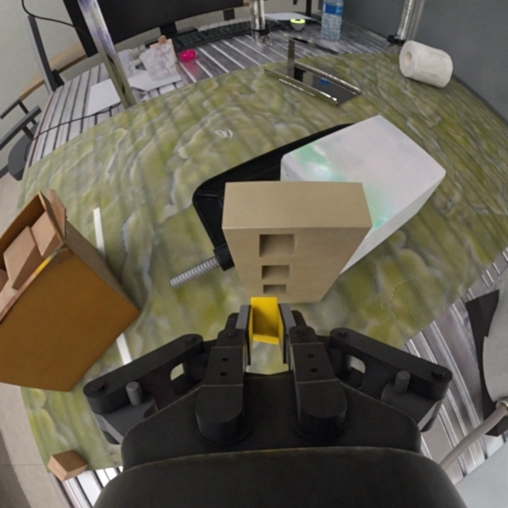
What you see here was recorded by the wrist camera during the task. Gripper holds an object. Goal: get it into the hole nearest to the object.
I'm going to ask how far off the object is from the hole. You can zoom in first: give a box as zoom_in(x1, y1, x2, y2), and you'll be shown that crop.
zoom_in(170, 220, 310, 360)
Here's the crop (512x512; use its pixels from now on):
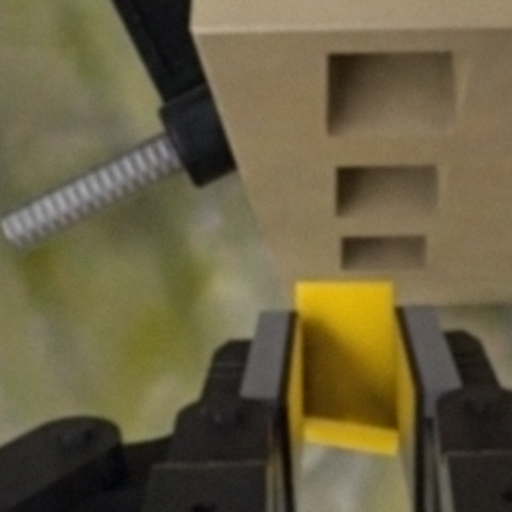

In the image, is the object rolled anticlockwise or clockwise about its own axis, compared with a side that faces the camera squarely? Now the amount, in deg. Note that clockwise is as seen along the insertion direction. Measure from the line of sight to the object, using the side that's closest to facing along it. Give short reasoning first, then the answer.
Across its leading end, its midline runs from (300, 303) to (391, 302)
Square to the camera, that would run from (300, 303) to (391, 303)
So it's rolled about 1° anticlockwise
Final answer: 1° anticlockwise

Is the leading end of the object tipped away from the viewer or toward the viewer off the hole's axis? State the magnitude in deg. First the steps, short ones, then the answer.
If it were straight, the object would be seen about 77° from end-on
It's seen about 71° from end-on
Its back end leans 77 - 71 = 6° toward the viewer, so its leading end points away from the viewer
Final answer: 6° away

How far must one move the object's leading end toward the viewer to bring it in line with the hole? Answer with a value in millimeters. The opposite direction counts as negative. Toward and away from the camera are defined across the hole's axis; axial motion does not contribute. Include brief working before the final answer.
Leading end at (346, 303), hole at (388, 193)
Gap along the axis ≈ 20.2 mm
Pushed straight in, it lands at (345, 201)
Its miss has a component of 7.4 px away from the viewer
Scale that way ≈ 1.76 px/mm
Offset = 7.4 / 1.76 = 4.2 mm
Final answer: 4.2

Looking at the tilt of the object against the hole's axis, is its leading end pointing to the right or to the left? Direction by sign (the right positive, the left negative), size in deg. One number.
0

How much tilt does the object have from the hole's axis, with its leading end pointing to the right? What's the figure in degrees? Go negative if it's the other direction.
0

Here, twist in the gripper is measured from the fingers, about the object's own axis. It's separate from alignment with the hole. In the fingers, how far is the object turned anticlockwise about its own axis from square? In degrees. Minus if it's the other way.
1
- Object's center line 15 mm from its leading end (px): (346, 381)
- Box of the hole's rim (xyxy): [330, 164, 450, 217]
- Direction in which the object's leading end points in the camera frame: [0.02, -0.87, 0.49]
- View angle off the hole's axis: 70°
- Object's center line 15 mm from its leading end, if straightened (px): (346, 383)
